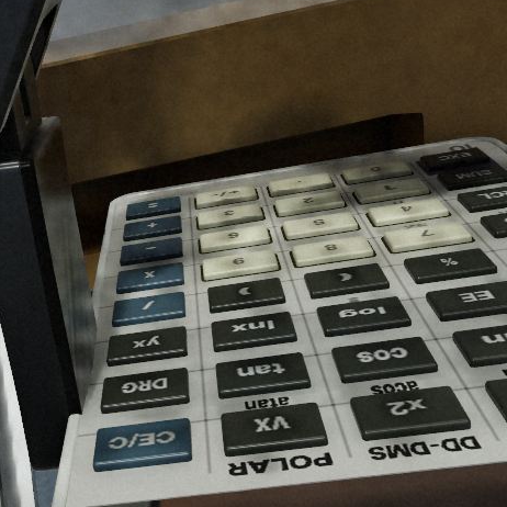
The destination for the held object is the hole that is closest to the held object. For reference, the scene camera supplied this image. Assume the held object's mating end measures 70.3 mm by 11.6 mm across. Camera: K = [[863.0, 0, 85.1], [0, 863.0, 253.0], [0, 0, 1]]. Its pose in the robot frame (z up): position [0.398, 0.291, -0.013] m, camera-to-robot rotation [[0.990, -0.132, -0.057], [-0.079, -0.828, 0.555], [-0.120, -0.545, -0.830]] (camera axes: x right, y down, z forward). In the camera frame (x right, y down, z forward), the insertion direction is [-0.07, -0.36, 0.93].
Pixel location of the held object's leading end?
[297, 192]
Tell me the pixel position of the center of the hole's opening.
[242, 184]
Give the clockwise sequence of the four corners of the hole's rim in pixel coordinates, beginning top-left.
[52, 188], [422, 107], [426, 182], [68, 259]
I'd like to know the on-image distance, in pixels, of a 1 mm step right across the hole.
4.9
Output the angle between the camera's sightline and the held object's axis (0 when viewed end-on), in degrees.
20
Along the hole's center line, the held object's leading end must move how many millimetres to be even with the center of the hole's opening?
9.5 mm
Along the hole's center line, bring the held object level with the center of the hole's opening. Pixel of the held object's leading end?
[283, 178]
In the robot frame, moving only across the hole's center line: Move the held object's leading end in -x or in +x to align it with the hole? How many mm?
8.3 mm -x
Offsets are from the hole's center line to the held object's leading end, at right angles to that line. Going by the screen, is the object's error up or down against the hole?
The error is up on the screen.
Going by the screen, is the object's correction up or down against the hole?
The correction is down on the screen.
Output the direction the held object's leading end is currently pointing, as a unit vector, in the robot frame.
[0.08, 0.81, -0.57]
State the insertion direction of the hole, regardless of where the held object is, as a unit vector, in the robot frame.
[-0.08, 0.82, -0.56]
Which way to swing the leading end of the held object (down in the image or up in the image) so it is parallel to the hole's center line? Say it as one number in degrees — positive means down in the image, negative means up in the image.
1
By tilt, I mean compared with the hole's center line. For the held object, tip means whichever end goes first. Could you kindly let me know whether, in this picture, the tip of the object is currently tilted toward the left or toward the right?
The tip is tilted toward the right.
